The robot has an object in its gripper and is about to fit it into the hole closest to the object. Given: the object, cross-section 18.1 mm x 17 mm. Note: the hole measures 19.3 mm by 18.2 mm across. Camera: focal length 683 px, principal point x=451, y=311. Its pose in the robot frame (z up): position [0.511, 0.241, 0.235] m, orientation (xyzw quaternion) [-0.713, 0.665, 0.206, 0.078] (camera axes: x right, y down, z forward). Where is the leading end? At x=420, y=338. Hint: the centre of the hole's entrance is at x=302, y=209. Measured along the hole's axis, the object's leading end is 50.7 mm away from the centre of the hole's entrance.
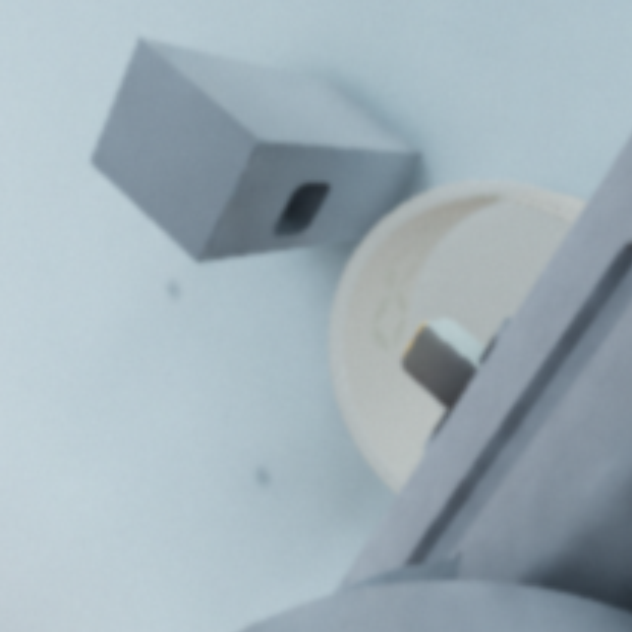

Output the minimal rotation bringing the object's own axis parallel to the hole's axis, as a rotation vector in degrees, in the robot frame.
[5, -4, -4]

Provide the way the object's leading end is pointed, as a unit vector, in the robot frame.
[0.50, 0.86, -0.11]

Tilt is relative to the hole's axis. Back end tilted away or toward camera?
toward

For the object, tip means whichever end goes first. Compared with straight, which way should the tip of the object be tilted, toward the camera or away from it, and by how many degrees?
Toward the camera, 7.5°

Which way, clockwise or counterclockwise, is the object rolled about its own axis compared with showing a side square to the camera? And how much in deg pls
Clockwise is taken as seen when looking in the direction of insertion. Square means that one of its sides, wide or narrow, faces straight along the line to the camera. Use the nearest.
26.0° counterclockwise

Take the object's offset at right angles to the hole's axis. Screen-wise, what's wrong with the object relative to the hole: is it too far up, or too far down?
It's too far down on the screen.

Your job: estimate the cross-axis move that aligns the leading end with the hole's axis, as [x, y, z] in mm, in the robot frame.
[8.9, -6.1, 9.4]

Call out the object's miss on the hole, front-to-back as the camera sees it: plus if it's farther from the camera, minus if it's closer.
+13 mm

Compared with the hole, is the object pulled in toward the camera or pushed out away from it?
Pushed out

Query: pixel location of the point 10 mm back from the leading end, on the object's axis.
x=444, y=359

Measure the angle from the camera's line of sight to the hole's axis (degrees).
63.0

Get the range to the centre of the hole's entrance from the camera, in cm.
21.2 cm

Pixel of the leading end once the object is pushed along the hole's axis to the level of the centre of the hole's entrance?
x=304, y=236
